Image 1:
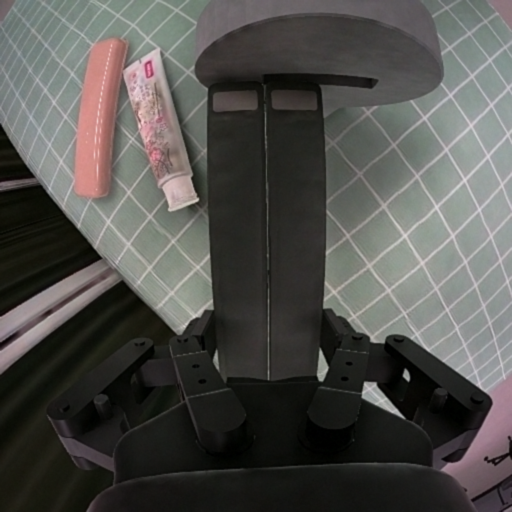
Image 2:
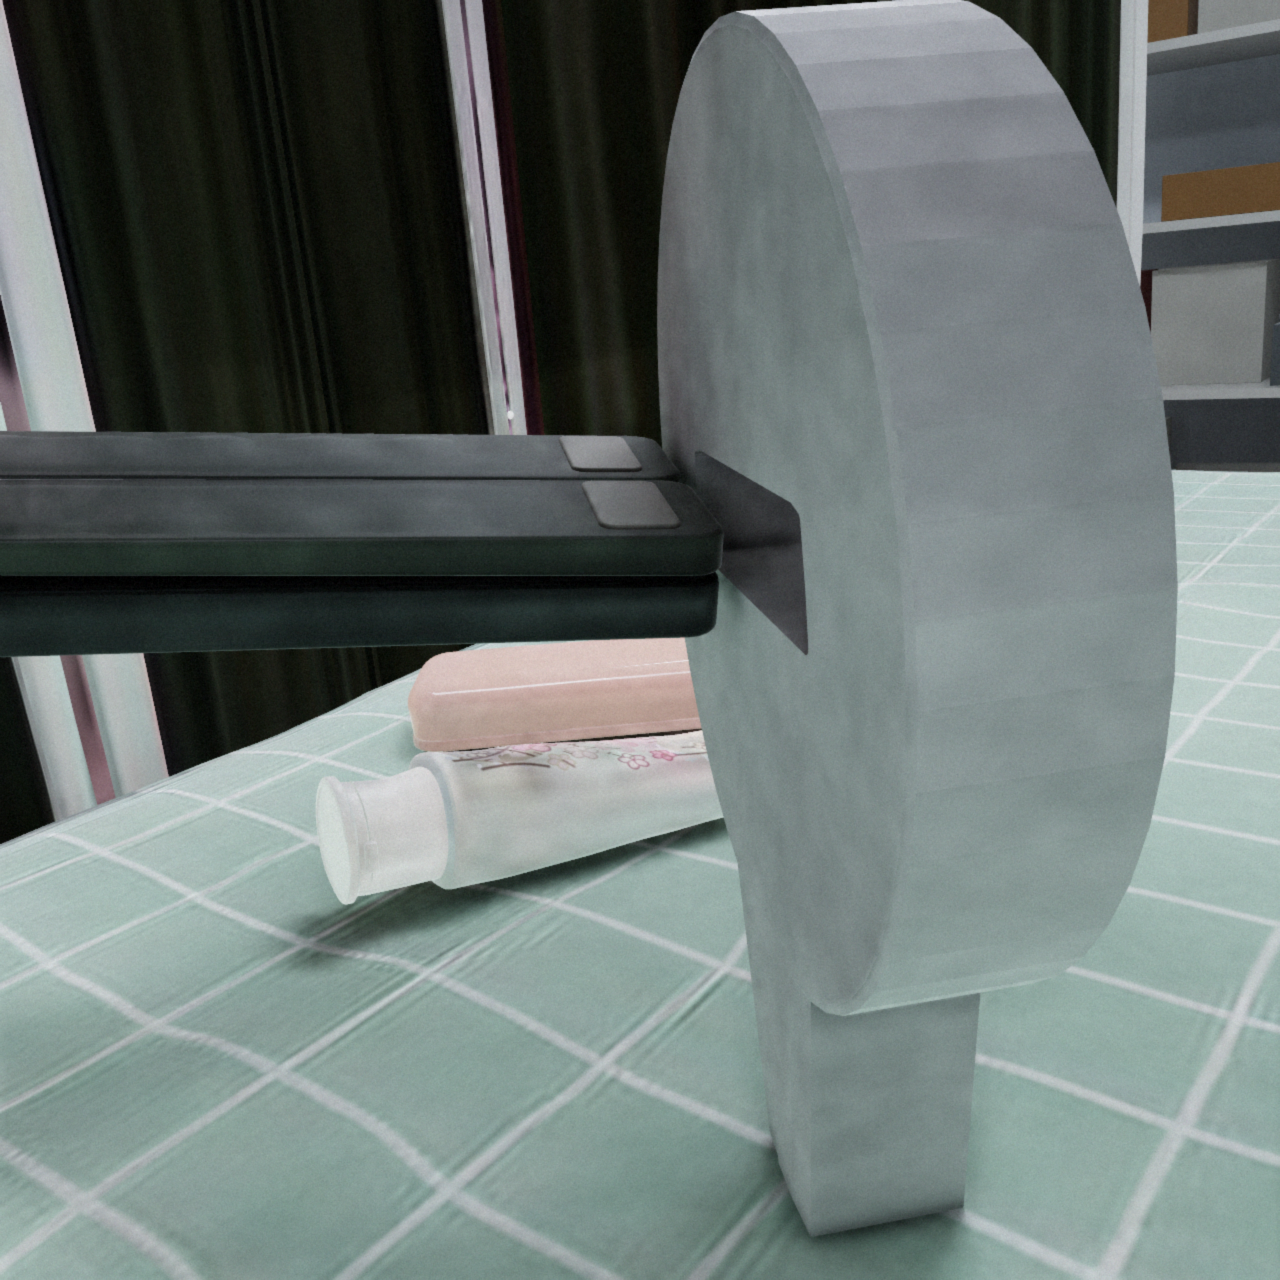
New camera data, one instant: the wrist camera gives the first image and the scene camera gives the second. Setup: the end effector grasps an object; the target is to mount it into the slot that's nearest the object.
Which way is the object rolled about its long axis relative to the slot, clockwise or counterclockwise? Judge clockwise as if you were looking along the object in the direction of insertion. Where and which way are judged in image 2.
clockwise
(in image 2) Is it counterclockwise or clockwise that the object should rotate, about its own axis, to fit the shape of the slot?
counterclockwise
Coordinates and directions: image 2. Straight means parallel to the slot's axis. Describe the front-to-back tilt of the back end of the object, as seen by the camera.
Leaning toward the camera
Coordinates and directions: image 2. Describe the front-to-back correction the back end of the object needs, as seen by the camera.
Leaning away from the camera
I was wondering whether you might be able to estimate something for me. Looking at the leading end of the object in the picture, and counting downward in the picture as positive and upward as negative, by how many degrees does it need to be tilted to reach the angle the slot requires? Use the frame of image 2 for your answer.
-6°
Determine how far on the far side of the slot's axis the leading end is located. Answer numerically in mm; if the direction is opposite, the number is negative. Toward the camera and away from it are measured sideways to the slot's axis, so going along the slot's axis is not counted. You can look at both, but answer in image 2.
+30.0
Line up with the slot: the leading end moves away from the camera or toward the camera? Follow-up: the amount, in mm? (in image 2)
30.0 mm toward
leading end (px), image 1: (264,85)
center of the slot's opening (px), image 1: (319,79)
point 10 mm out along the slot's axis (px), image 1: (320,96)
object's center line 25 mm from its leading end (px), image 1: (265,126)
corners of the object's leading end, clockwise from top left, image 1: (209,82), (318,81), (313,92), (214,93)
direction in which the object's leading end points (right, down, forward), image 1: [-0.02, -0.98, -0.19]
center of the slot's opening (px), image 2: (741,535)
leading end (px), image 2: (684,524)
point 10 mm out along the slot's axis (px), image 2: (670,543)
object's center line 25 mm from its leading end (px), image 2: (530,524)
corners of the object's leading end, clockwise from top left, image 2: (655,436), (730,533), (721,634), (651,517)
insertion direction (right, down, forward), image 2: [0.98, -0.13, 0.12]
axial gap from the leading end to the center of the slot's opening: 2.6 mm
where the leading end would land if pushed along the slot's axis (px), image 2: (700,522)
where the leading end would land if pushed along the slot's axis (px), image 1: (264,81)
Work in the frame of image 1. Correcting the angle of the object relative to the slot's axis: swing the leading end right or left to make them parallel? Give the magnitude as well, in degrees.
1° right
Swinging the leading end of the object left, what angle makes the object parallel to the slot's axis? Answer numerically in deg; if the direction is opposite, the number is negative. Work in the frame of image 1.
-1
